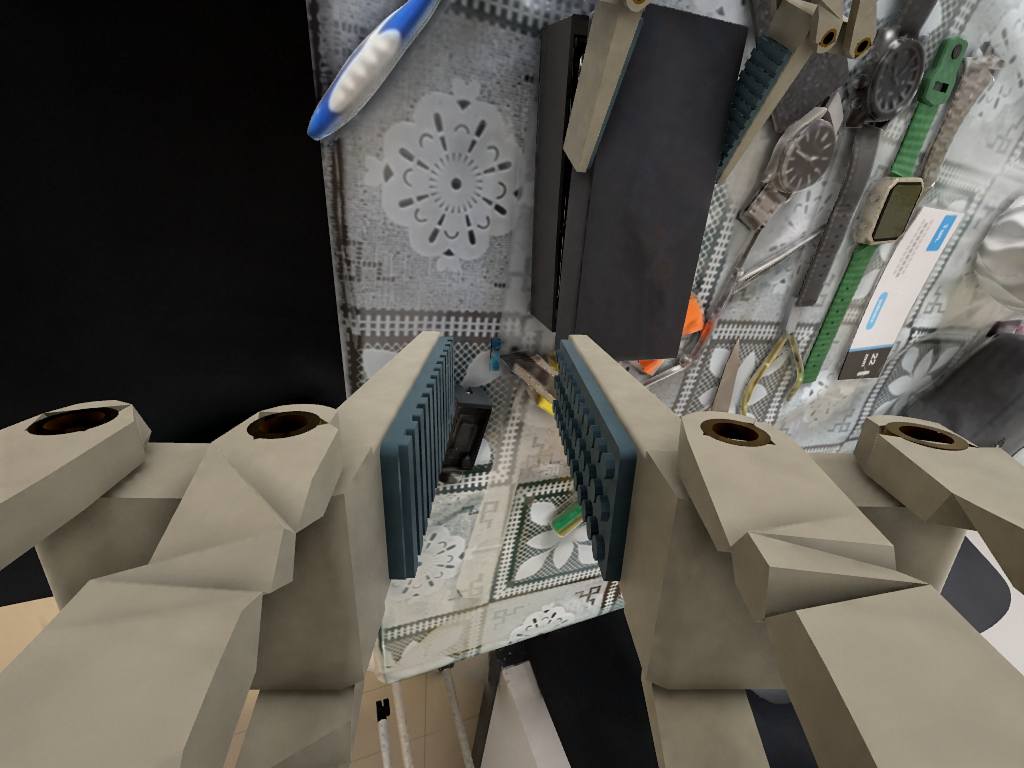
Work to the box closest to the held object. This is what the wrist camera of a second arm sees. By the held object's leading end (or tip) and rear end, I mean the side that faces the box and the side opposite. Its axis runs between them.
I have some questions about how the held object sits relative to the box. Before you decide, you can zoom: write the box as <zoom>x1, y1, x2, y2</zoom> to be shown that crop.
<zoom>440, 0, 970, 530</zoom>
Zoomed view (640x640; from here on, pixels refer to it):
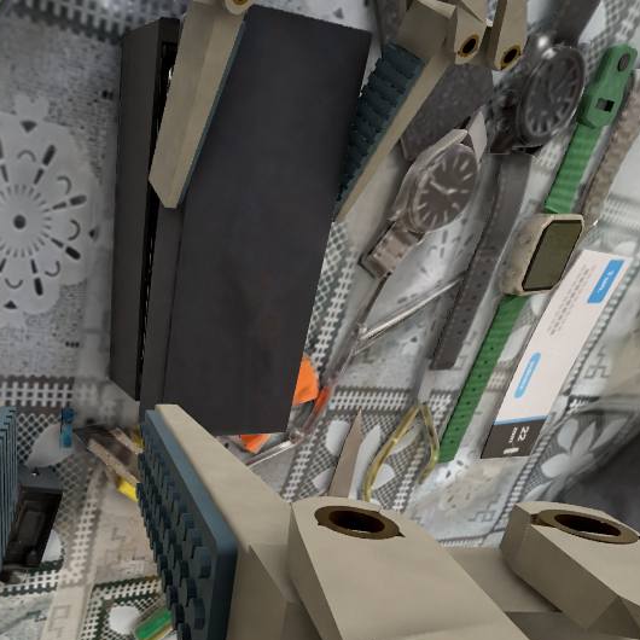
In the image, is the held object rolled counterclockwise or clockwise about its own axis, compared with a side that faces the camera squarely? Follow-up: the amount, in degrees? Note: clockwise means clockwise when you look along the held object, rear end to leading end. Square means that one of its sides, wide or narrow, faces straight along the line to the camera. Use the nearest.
2 degrees counterclockwise
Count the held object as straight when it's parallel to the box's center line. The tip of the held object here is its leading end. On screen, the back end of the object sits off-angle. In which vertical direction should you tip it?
Down
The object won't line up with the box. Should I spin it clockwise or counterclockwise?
Spin it 5° counterclockwise.
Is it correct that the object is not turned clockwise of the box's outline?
No
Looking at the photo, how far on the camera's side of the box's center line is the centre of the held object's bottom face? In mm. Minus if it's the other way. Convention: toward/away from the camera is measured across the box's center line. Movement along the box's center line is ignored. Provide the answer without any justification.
-3.5
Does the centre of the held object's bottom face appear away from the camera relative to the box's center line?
Yes
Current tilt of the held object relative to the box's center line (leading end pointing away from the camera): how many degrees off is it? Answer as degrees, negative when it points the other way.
4
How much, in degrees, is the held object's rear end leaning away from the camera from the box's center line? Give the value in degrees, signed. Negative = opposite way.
-4
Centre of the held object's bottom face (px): [225, 251]
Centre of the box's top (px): [206, 238]
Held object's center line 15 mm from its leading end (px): [245, 253]
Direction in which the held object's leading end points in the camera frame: [-0.31, -0.39, 0.87]
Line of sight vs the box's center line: 33 degrees
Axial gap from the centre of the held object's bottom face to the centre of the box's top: 11.6 mm
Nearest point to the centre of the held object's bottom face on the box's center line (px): [221, 241]
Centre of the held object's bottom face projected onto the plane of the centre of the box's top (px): [210, 247]
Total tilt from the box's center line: 6 degrees
